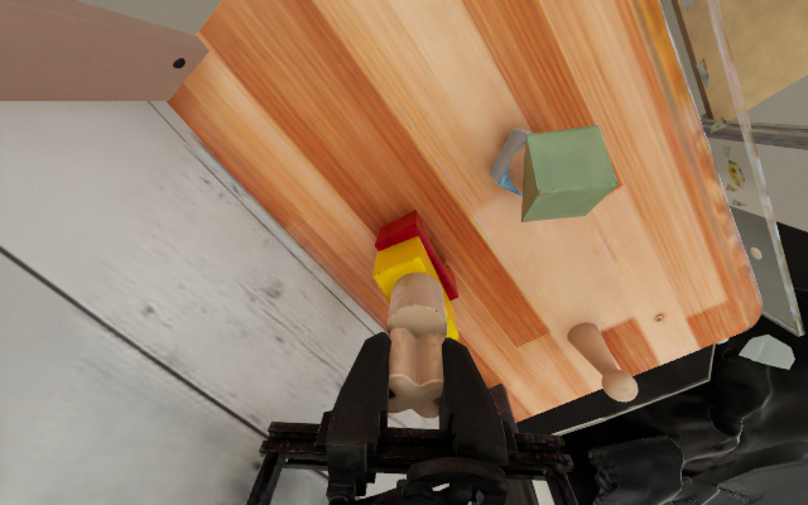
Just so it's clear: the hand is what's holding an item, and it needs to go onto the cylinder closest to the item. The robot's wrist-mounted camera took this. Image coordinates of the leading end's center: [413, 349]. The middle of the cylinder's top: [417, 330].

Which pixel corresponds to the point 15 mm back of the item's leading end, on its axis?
[414, 377]

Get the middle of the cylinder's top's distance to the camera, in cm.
14.6 cm

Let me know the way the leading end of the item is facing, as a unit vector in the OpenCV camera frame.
[0.02, -0.52, 0.85]

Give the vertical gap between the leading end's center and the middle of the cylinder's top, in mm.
1.5 mm

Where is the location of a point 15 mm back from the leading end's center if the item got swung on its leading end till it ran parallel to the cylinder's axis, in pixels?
[413, 375]

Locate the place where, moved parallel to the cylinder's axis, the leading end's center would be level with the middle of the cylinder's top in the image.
[413, 347]

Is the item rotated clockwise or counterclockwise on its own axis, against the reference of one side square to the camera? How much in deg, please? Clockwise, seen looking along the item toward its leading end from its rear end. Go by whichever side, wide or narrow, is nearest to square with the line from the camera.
clockwise, 11 deg

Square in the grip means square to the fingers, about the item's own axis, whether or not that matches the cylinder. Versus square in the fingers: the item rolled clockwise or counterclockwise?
clockwise

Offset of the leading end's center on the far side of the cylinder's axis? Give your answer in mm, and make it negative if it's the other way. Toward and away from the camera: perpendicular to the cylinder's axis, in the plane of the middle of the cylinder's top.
10.6

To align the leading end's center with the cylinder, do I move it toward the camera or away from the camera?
toward

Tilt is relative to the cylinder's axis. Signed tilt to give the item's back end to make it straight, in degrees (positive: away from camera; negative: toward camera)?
-5°

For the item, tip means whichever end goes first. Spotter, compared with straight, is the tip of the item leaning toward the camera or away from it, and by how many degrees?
Toward the camera, 5°

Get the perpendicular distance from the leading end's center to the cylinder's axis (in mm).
10.8 mm

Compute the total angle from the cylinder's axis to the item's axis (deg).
5 deg
